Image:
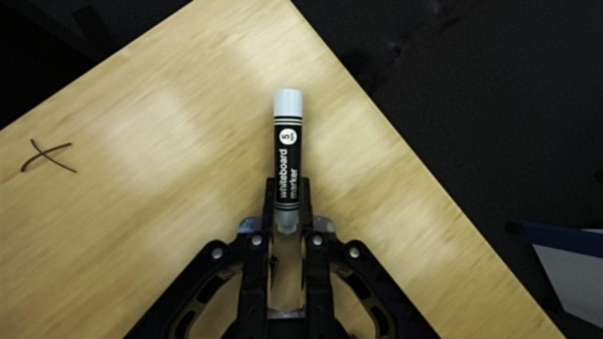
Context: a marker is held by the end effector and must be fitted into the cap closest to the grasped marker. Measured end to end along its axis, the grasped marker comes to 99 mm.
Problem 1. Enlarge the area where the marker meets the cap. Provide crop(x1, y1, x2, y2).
crop(210, 150, 340, 280)
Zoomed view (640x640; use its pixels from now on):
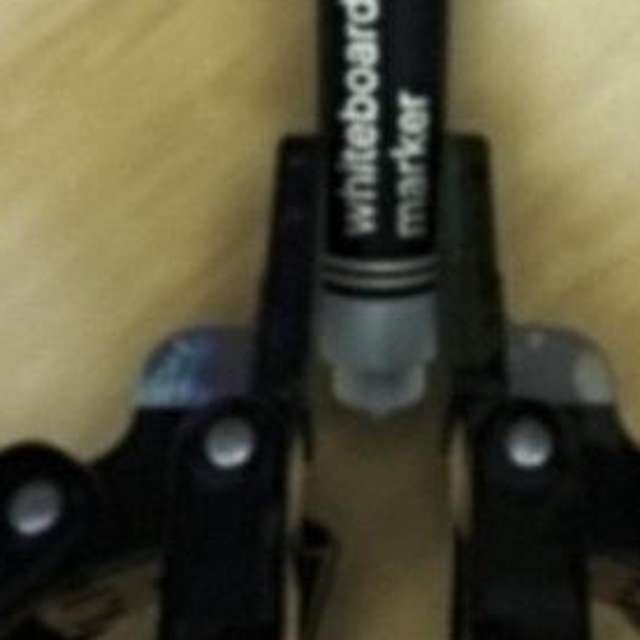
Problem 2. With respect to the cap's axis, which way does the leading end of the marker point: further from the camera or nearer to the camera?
further
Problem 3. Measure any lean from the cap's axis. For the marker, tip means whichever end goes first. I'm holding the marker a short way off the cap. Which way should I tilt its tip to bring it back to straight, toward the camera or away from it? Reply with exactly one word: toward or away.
toward
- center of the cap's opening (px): (286, 529)
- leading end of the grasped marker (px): (378, 417)
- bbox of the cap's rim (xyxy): [240, 510, 331, 550]
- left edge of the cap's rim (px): (241, 518)
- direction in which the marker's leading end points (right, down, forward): [-0.02, 0.99, 0.15]
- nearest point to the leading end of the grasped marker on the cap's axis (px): (320, 404)
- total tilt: 19 degrees
